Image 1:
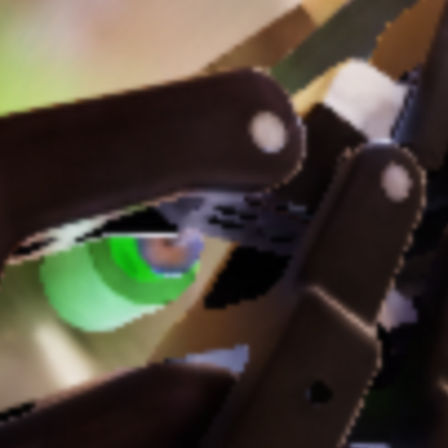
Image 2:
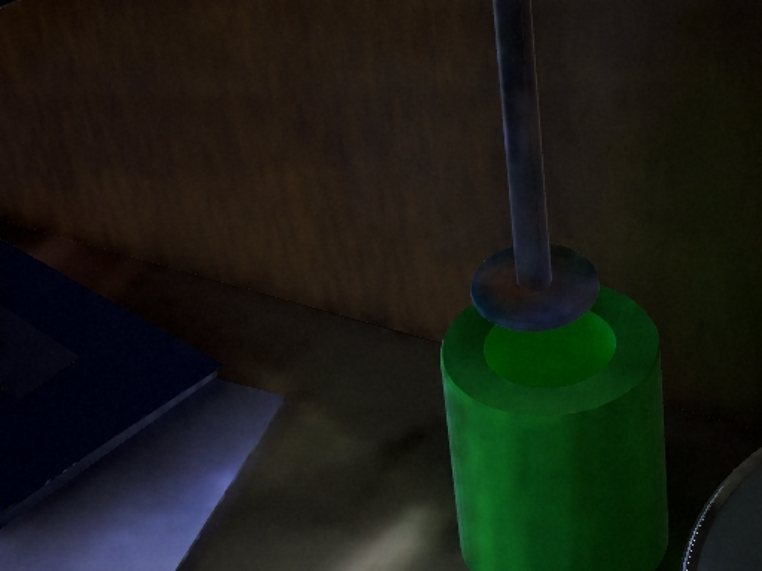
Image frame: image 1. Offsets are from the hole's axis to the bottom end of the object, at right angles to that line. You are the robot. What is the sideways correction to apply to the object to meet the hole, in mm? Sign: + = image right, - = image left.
-1 mm
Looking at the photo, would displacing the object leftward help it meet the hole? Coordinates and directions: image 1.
Yes
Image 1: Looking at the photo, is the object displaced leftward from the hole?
No
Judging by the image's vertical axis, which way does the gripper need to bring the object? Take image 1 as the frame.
Up
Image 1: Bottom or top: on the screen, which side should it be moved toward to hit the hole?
top
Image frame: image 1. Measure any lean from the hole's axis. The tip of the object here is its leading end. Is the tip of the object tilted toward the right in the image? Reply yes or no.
no
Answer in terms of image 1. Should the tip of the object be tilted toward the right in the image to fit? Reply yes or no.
yes
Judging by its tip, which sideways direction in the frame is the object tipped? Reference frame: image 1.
Left
